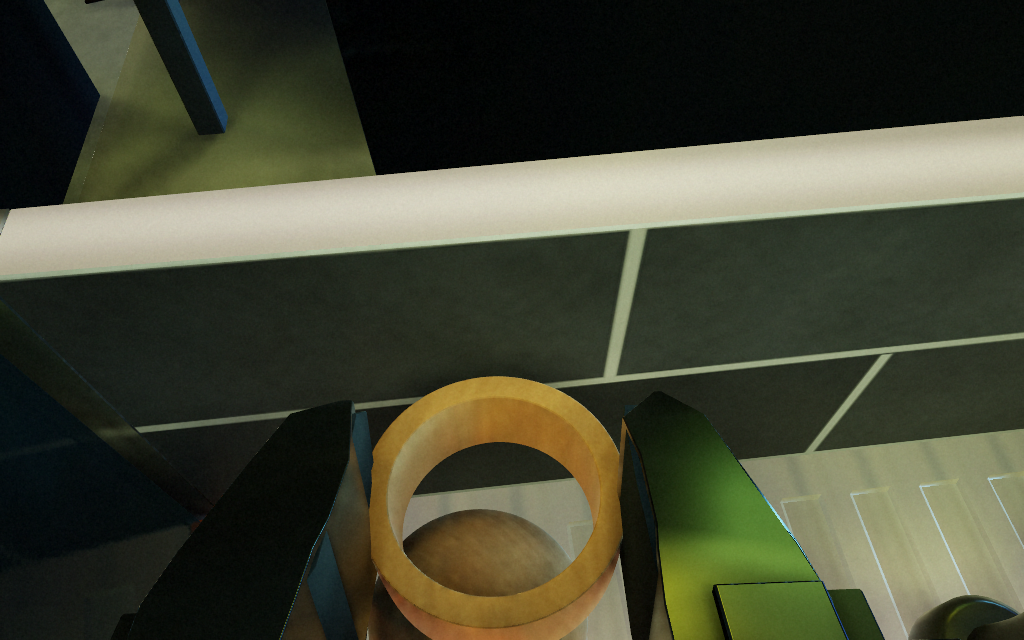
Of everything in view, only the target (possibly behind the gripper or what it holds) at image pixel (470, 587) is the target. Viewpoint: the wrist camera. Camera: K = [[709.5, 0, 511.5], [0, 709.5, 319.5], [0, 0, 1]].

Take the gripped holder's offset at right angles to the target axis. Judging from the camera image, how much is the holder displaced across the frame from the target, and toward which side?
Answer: 6.3 mm toward the right
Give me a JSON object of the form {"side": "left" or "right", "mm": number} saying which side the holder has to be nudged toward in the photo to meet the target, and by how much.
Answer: {"side": "left", "mm": 6.3}
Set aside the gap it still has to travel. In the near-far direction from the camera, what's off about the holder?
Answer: It's too far from the camera.
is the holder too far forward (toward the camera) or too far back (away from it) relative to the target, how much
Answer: too far back, 6.9 mm
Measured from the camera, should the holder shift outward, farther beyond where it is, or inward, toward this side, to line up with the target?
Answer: Inward
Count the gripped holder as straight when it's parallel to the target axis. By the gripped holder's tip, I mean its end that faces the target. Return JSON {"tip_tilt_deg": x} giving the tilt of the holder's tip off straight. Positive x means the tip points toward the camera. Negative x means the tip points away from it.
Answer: {"tip_tilt_deg": 4}
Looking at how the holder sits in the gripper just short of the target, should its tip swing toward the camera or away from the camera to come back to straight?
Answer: Its tip should swing 4° away from the camera.
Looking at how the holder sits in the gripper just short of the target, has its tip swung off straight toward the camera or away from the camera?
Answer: Its tip has swung 4° toward the camera.
